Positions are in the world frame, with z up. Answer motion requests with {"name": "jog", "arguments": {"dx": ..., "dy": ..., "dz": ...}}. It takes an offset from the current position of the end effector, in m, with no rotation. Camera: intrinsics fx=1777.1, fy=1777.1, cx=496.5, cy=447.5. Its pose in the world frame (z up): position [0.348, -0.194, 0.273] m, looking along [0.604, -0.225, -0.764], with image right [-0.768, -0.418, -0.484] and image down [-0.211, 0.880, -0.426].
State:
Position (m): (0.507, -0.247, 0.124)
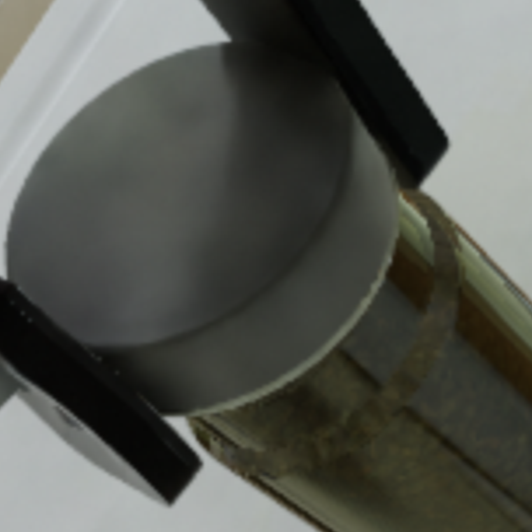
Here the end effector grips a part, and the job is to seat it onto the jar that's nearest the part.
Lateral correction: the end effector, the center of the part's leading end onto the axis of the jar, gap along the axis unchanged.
{"name": "jog", "arguments": {"dx": 0.000, "dy": -0.001, "dz": 0.000}}

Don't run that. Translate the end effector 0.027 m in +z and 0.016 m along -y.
{"name": "jog", "arguments": {"dx": 0.000, "dy": -0.016, "dz": 0.027}}
